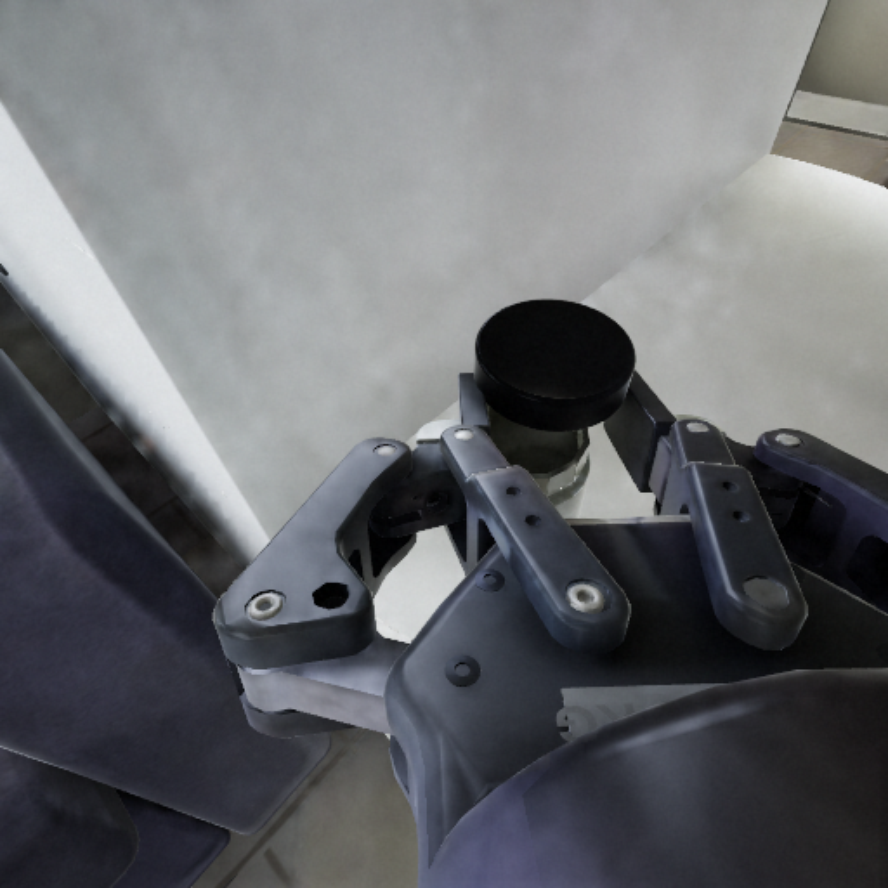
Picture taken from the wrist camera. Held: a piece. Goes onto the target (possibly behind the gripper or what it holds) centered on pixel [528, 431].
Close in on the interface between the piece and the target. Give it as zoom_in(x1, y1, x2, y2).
zoom_in(440, 330, 680, 570)
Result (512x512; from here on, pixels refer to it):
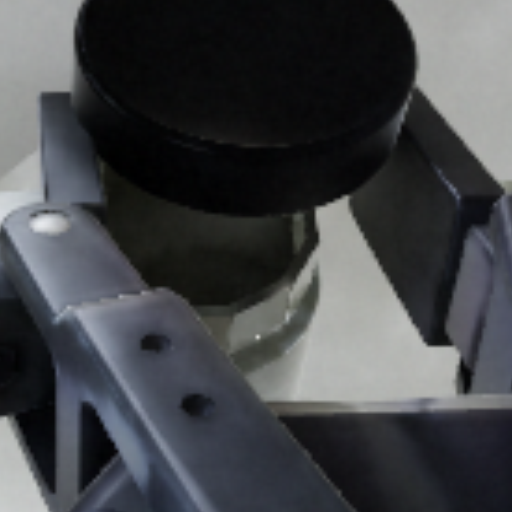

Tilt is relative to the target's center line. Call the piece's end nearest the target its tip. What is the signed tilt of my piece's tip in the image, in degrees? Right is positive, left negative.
-3°

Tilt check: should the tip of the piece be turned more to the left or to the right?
right

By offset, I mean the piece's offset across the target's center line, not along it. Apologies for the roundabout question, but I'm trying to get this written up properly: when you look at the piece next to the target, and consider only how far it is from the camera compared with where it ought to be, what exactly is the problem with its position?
It's too far from the camera
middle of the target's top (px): (189, 217)
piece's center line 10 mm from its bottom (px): (243, 43)
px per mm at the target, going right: 6.6
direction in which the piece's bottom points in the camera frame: [0.02, 0.64, 0.77]
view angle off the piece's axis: 48°
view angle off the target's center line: 42°
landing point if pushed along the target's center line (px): (221, 199)
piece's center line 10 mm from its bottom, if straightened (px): (239, 43)
